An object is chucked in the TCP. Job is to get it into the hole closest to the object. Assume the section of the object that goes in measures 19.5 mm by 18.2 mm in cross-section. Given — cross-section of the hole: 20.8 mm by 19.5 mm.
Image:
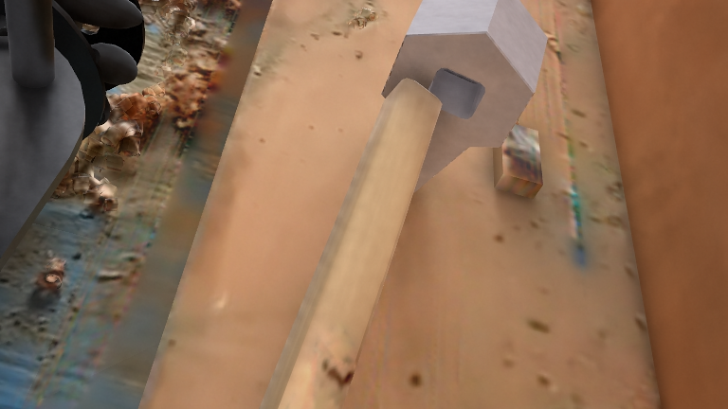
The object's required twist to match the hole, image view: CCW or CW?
CCW
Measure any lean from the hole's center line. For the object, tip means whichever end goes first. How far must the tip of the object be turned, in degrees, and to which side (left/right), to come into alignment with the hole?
2 degrees, right
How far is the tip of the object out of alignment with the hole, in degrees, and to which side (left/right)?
2 degrees, left
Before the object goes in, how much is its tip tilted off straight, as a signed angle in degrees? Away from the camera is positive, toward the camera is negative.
+4°
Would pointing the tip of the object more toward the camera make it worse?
No
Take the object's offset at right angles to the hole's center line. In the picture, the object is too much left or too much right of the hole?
Too much left
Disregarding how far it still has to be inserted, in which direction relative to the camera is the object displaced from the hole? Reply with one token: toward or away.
away
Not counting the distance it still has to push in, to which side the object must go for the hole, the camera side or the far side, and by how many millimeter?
To the camera side, 6 mm.
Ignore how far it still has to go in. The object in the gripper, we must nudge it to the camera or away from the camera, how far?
To the camera, 6 mm.
